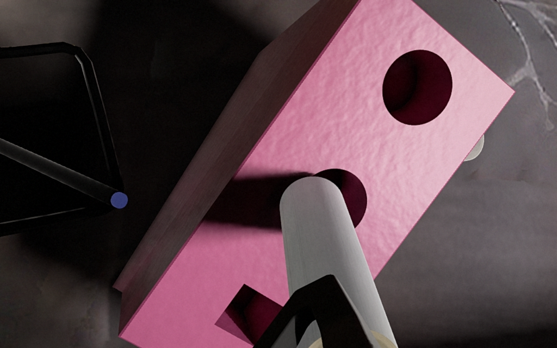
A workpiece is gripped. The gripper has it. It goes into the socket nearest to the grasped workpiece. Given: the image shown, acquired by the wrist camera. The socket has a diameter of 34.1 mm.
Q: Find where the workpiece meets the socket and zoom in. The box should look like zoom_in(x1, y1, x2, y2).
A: zoom_in(200, 130, 390, 320)
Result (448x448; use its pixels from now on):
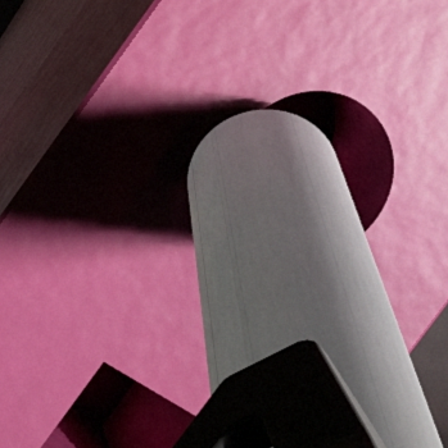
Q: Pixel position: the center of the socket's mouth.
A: [311, 175]
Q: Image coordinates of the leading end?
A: [263, 180]
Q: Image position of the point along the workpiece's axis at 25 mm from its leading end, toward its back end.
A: [277, 239]
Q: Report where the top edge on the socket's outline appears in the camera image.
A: [313, 90]
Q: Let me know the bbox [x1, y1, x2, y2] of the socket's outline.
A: [226, 91, 394, 256]
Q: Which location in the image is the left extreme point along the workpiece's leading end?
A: [187, 179]
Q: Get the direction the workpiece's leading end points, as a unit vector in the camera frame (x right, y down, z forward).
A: [-0.04, -0.36, 0.93]
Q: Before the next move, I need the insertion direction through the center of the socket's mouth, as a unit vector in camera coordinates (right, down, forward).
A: [-0.21, -0.25, 0.95]
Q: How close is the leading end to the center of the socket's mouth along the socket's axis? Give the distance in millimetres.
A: 4.0 mm
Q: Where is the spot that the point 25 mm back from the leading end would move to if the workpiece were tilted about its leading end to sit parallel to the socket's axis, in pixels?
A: [301, 223]
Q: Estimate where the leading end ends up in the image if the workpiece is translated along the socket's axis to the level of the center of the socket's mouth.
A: [258, 173]
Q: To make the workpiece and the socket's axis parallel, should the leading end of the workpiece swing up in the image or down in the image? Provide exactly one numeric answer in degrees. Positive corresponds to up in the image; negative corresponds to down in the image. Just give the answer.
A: -6.5
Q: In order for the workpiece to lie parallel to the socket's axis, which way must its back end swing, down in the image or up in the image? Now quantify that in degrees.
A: 6.5° up
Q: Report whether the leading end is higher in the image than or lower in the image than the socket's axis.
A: Higher
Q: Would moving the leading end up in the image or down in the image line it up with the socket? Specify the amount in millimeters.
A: 1.0 mm down
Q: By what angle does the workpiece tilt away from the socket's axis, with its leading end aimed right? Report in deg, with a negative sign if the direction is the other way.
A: 9.4
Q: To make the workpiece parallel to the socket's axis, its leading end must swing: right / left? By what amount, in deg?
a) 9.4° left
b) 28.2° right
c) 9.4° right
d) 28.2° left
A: a
